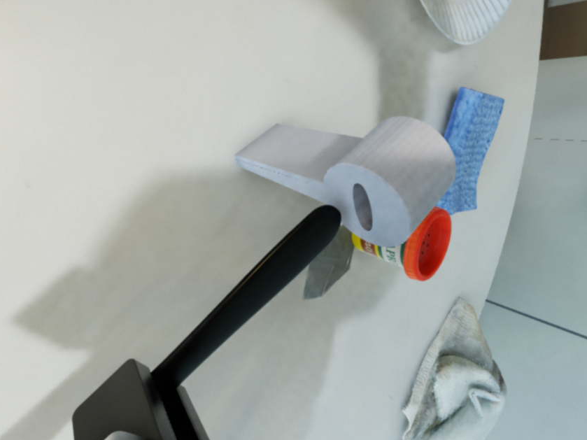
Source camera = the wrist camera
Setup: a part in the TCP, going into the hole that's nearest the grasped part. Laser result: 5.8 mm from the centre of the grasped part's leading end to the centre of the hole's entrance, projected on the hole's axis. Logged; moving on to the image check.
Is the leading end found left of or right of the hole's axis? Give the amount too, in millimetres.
Left, 5.3 mm
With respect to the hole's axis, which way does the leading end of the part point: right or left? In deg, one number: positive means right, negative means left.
1
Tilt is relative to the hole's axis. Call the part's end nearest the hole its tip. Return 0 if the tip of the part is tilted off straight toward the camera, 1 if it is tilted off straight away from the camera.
0
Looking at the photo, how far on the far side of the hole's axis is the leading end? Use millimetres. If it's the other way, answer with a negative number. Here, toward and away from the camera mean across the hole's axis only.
3.9
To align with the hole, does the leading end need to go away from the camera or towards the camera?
Towards
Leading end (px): [338, 212]
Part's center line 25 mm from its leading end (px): [290, 258]
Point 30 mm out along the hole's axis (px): [309, 264]
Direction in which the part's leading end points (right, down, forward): [0.71, -0.67, 0.24]
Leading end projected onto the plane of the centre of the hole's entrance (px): [348, 202]
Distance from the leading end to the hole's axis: 6.6 mm
